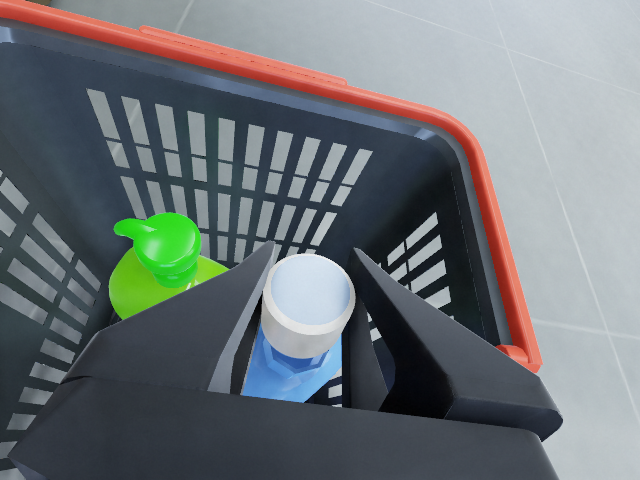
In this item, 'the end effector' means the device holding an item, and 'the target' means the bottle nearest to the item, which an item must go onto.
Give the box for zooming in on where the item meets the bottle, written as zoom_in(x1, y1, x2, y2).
zoom_in(220, 240, 370, 390)
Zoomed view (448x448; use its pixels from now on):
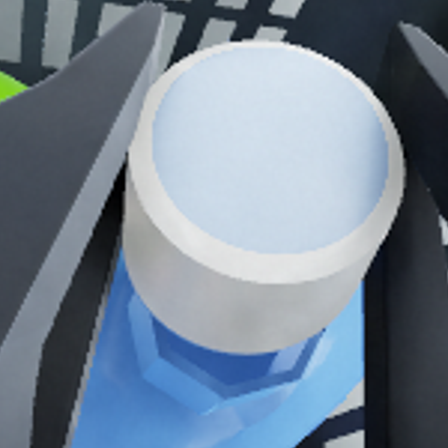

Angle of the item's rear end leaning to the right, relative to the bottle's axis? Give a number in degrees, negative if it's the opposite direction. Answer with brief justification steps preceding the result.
Leading end at [244, 235]
20 mm back along its center line: [269, 150]
If it were straight, that would be at [284, 187]
The difference has a component of 14.0 px to the left
At about 9.24 px/mm, that's 14.0 / 9.24 = 1.5 mm
Its rear end leans asin(1.5 / 20) = 4° that way, so its leading end points to the right
=> -4

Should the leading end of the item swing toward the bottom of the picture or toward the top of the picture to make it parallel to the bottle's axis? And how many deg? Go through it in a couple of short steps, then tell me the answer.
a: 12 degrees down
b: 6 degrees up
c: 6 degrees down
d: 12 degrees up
Leading end at [244, 235]
20 mm back along its center line: [269, 150]
If it were straight, that would be at [284, 187]
The difference has a component of 37.1 px toward the top of the picture
At about 9.11 px/mm, that's 37.1 / 9.11 = 4.1 mm
Its rear end leans asin(4.1 / 20) = 12° that way, so its leading end points toward the bottom of the picture
=> d

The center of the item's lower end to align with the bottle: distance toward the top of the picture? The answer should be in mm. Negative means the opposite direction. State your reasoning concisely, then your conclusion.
Leading end at [244, 235], bottle at [240, 295]
Gap along the axis ≈ 5.2 mm
Pushed straight on, it lands at [236, 246]
Its miss has a component of 48.3 px toward the top of the picture
Scale that way ≈ 8.09 px/mm
Offset = 48.3 / 8.09 = 6.0 mm
=> -6.0
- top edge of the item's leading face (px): [244, 132]
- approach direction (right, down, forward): [-0.25, 0.46, 0.85]
